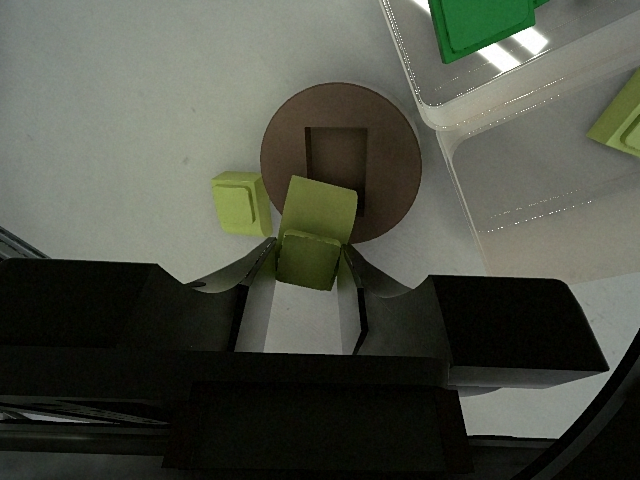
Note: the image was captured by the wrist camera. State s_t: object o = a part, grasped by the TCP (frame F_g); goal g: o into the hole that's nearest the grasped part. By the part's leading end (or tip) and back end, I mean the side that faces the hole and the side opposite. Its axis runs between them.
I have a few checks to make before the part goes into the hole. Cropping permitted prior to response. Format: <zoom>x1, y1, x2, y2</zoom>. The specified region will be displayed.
<zoom>210, 60, 430, 280</zoom>
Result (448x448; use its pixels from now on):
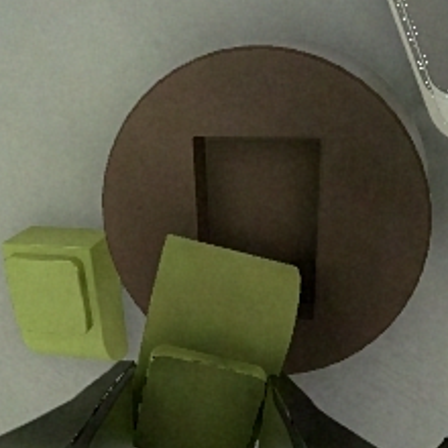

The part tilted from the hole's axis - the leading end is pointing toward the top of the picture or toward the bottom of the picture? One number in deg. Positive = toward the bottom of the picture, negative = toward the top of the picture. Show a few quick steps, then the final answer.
Leading end at (209, 339)
20 mm back along its center line: (206, 376)
If it were straight, that would be at (185, 379)
The difference has a component of 4.3 px toward the top of the picture
At about 3.77 px/mm, that's 4.3 / 3.77 = 1.1 mm
Its back end leans asin(1.1 / 20) = 3° that way, so its leading end points toward the bottom of the picture
So: 3

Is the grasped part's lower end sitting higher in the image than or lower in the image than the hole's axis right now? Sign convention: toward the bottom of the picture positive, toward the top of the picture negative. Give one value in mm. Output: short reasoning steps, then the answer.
Leading end at (209, 339), hole at (256, 232)
Gap along the axis ≈ 24.8 mm
Pushed straight in, it lands at (232, 299)
Its miss has a component of 69.5 px toward the bottom of the picture
Scale that way ≈ 3.4 px/mm
Offset = 69.5 / 3.4 = 20.4 mm
So: 20.4

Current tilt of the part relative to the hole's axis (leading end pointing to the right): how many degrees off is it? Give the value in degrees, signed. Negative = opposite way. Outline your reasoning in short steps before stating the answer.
Leading end at (209, 339)
20 mm back along its center line: (206, 376)
If it were straight, that would be at (185, 379)
The difference has a component of 21.1 px to the right
At about 4.29 px/mm, that's 21.1 / 4.29 = 4.9 mm
Its back end leans asin(4.9 / 20) = 14° that way, so its leading end points to the left
So: -14

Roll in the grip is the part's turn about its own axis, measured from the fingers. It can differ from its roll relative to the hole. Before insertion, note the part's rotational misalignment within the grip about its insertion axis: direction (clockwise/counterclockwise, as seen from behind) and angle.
Clockwise, 12°

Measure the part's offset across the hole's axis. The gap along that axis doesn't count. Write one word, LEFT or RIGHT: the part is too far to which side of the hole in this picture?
LEFT

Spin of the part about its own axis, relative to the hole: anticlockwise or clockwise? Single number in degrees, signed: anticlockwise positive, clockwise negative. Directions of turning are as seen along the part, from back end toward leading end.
-16
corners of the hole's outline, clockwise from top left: (192, 136), (321, 137), (313, 319), (202, 310)
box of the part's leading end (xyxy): [130, 233, 298, 430]
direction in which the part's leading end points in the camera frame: [0.01, -0.46, 0.89]
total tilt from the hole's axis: 15°
